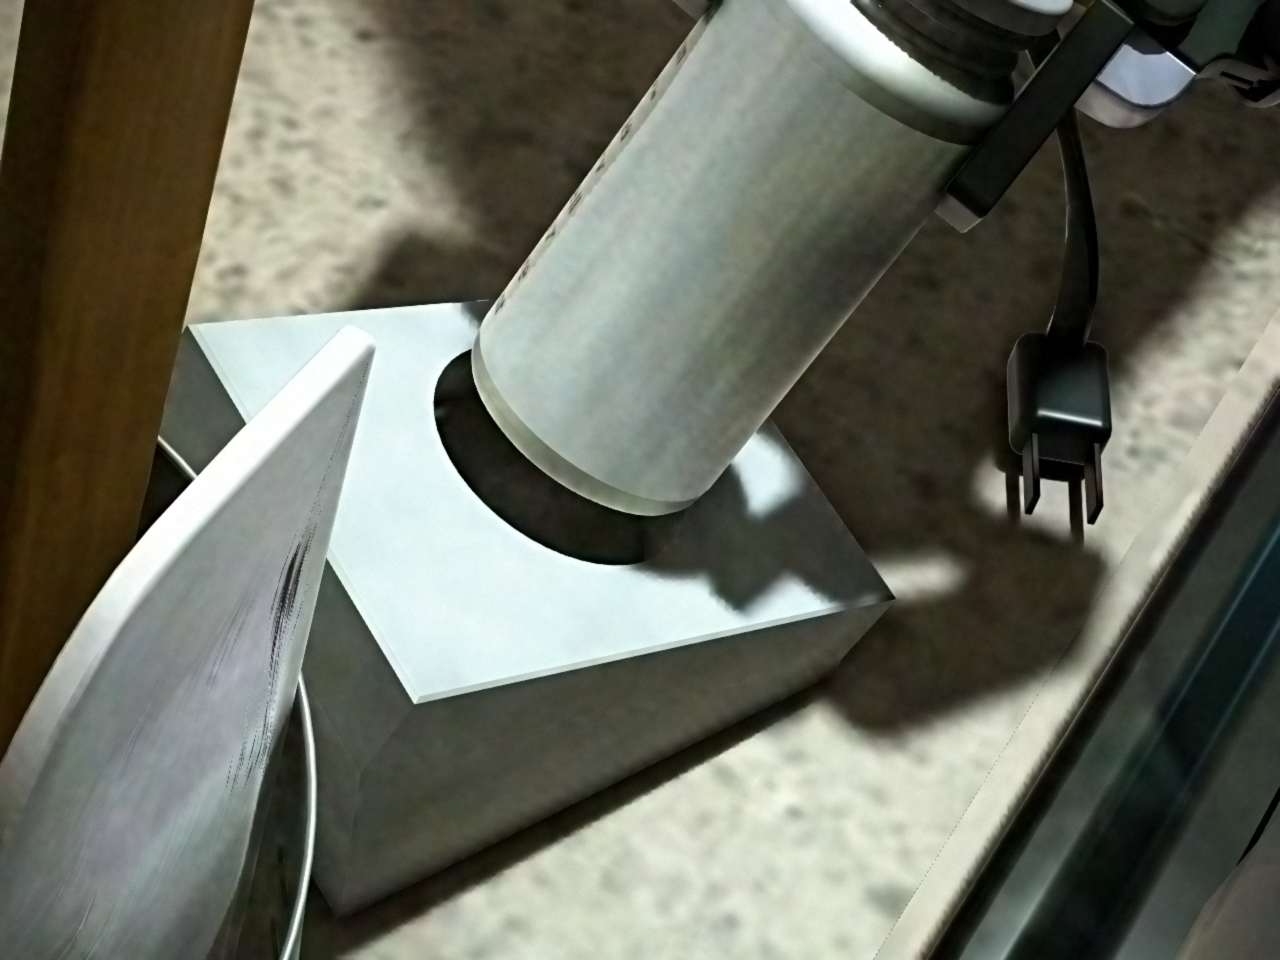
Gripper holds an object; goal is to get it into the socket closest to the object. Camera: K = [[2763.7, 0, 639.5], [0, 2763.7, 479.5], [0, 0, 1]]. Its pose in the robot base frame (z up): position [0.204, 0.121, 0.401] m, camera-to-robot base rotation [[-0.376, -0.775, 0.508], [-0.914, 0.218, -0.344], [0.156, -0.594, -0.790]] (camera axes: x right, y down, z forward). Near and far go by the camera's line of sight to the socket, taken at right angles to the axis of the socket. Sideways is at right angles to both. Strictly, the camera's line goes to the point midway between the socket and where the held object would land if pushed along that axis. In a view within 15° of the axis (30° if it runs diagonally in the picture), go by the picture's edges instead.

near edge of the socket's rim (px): (507, 523)
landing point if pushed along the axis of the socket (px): (569, 440)
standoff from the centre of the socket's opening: 4 mm

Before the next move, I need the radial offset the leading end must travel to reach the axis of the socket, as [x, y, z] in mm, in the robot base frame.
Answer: [-2.7, 2.5, 1.1]
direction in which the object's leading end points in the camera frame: [-0.54, 0.69, 0.49]
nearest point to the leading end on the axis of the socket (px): (573, 436)
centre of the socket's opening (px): (561, 451)

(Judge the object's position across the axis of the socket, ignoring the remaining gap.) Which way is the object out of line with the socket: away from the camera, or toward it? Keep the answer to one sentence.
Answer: It is out of line away from the camera.

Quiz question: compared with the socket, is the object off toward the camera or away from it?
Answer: Away from it
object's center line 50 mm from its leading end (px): (752, 200)

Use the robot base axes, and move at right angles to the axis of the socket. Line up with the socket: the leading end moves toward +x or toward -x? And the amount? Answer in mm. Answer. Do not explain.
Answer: -x, 3 mm
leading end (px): (581, 424)
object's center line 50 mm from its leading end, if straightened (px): (740, 214)

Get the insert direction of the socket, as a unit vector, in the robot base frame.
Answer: [0.00, 0.39, -0.92]
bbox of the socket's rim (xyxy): [433, 343, 685, 564]

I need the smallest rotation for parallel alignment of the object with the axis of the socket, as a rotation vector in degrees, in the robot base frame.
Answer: [-6, -4, -2]

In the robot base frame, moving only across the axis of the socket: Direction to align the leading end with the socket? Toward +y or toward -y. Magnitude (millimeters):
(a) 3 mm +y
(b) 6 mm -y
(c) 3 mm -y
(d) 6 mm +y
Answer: a

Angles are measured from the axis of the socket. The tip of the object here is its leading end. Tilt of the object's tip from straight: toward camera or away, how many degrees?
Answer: Toward, 7°

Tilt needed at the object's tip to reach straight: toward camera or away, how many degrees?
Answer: Away, 7°
